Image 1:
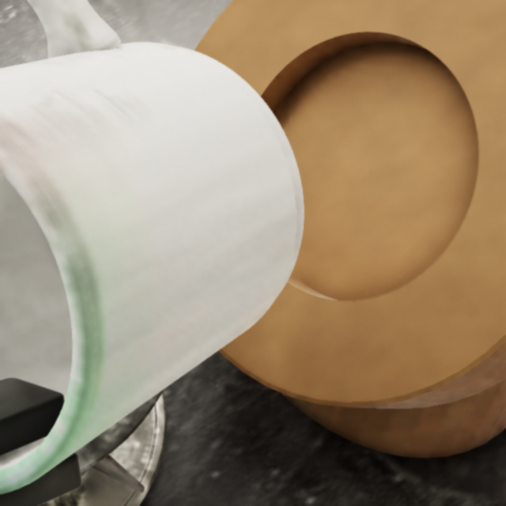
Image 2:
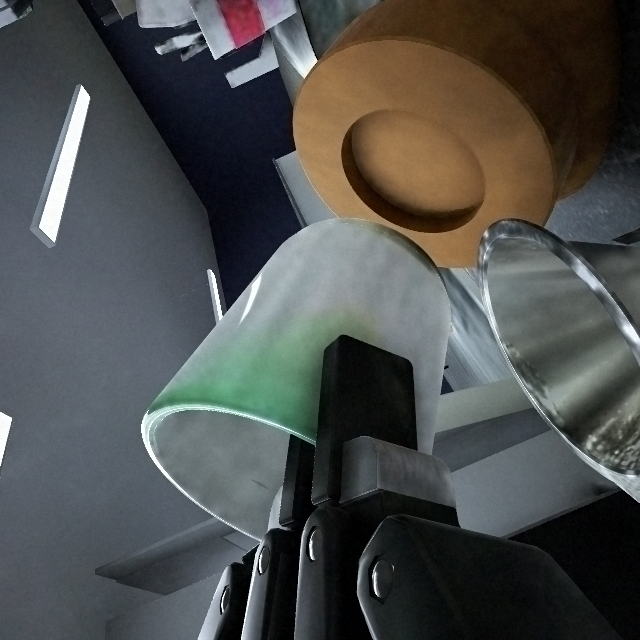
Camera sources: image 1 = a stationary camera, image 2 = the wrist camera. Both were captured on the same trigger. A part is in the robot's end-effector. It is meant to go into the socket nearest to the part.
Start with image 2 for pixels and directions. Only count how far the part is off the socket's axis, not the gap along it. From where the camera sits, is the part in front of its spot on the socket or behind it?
in front

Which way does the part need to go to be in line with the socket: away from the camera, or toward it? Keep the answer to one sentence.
It needs to go away from the camera.

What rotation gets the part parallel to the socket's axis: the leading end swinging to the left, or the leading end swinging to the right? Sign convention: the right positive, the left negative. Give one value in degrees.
3

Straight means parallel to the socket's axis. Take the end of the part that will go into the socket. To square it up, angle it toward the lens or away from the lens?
Toward the lens

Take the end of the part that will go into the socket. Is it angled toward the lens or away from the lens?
Away from the lens
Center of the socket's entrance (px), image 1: [351, 165]
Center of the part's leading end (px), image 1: [175, 192]
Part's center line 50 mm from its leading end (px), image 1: [50, 248]
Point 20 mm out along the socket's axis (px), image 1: [319, 153]
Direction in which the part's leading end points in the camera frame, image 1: [0.49, -0.28, 0.82]
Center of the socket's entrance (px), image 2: [408, 178]
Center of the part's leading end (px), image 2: [358, 295]
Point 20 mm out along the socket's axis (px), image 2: [391, 205]
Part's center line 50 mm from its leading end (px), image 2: [317, 385]
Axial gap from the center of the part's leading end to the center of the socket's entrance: 83 mm
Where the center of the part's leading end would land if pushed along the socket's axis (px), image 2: [437, 162]
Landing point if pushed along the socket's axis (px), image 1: [333, 233]
